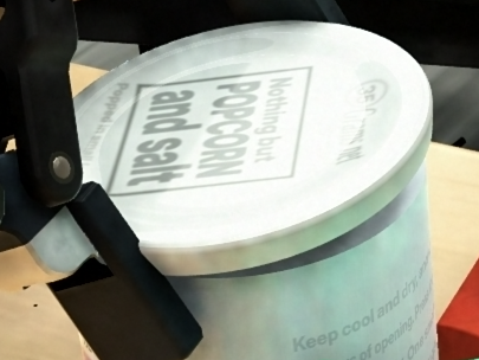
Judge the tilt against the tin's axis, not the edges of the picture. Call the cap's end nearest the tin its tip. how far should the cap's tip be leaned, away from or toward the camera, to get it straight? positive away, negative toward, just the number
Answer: -2°

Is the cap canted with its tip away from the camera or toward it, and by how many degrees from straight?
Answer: Tip away from the camera, 2°

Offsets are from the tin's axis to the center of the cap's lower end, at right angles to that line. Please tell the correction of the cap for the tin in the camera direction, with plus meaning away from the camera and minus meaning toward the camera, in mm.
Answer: +3.2 mm

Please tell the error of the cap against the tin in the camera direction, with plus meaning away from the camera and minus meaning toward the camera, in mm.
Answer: -3.2 mm

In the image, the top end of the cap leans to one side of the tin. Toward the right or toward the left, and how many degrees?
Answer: Toward the left, 6°

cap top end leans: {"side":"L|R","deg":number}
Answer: {"side":"L","deg":6}
